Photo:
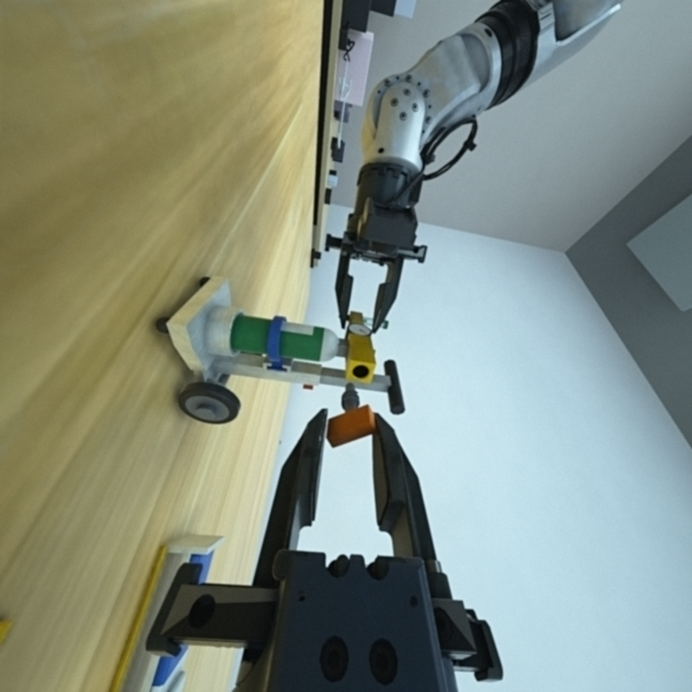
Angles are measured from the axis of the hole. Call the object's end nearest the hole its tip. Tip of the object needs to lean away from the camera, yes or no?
No

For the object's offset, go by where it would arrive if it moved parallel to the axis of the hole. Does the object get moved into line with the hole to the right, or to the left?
right

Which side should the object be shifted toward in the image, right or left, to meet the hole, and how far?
Right, 8.4 mm
